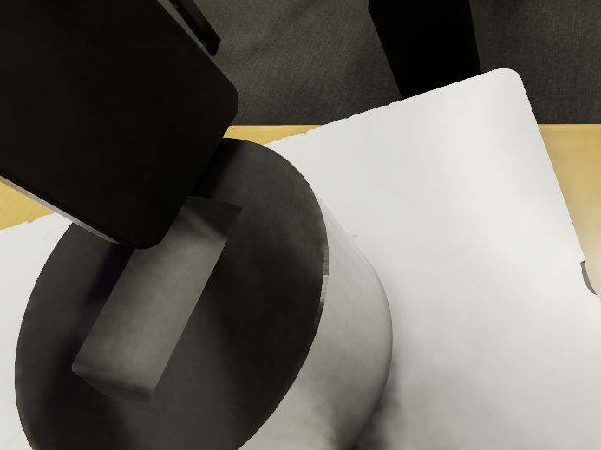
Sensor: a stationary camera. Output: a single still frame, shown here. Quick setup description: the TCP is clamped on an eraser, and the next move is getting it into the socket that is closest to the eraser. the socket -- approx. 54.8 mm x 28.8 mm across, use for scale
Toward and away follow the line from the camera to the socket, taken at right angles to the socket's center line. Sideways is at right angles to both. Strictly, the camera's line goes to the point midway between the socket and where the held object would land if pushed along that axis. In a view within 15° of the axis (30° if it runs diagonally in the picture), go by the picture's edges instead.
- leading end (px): (176, 170)
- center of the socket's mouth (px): (156, 288)
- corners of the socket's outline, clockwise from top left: (167, 189), (244, 205), (142, 415), (66, 373)
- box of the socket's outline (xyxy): [66, 189, 244, 415]
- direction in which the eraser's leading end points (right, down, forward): [0.52, 0.49, 0.70]
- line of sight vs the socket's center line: 46°
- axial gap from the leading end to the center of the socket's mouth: 3.3 mm
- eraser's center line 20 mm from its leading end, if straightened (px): (127, 127)
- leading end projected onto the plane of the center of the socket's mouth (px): (183, 177)
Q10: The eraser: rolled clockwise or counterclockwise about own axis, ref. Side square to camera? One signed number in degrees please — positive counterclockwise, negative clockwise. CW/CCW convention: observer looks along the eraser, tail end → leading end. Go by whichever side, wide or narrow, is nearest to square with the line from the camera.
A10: +16
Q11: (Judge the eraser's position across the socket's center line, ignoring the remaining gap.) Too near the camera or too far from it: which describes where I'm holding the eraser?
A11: Too far from it.
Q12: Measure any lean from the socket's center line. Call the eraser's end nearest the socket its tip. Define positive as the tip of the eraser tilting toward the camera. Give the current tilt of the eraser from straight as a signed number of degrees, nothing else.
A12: 10
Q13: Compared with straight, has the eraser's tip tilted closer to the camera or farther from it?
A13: Closer to the camera.
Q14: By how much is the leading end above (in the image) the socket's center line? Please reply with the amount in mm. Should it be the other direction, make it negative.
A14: +28.6
